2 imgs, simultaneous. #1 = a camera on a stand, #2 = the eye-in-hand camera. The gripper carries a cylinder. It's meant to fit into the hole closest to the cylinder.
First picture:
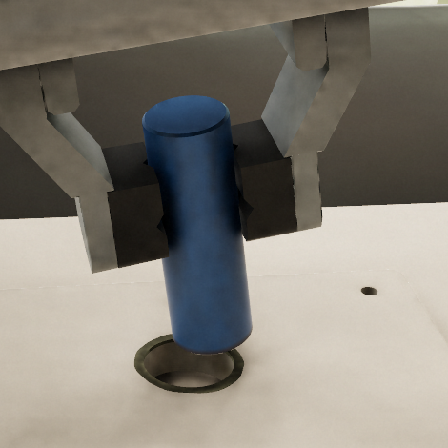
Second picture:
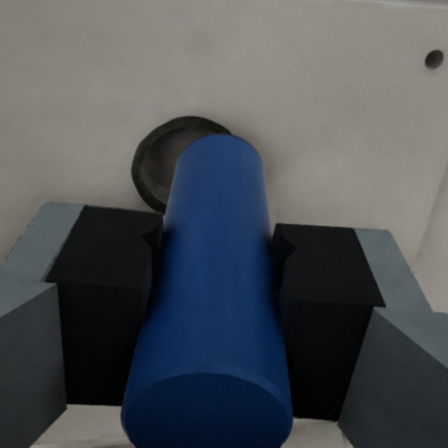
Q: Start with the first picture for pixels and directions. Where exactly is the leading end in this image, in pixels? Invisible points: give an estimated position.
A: [212, 332]

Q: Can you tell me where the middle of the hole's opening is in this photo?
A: [188, 362]

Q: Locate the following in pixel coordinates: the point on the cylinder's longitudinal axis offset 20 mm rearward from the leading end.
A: [202, 247]

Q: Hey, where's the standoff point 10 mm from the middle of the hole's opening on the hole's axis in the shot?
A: [191, 318]

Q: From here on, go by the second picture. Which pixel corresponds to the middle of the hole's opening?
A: [189, 170]

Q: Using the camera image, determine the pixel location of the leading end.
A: [219, 172]

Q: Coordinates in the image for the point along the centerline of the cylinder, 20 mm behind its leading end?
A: [216, 238]

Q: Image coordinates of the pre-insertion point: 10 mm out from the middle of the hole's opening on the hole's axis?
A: [194, 196]

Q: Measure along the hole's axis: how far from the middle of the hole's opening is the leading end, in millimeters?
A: 5.2 mm

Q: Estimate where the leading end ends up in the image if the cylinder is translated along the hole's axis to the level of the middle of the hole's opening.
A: [215, 159]

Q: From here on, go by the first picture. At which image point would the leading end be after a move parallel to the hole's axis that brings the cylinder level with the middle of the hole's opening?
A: [211, 354]

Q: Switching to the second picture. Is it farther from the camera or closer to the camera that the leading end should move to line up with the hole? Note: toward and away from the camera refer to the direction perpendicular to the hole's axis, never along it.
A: Farther

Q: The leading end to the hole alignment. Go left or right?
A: Left

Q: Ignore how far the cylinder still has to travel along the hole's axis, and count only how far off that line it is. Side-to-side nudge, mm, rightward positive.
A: -5.4 mm

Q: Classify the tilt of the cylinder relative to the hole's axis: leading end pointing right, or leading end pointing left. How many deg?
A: 10.3 degrees right

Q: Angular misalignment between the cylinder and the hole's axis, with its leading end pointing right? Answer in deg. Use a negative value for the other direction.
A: 10.3

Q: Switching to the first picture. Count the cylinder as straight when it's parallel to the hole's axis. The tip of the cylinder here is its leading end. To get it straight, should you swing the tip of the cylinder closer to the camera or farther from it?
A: closer

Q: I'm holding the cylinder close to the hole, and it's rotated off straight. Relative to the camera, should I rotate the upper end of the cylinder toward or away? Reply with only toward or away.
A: away
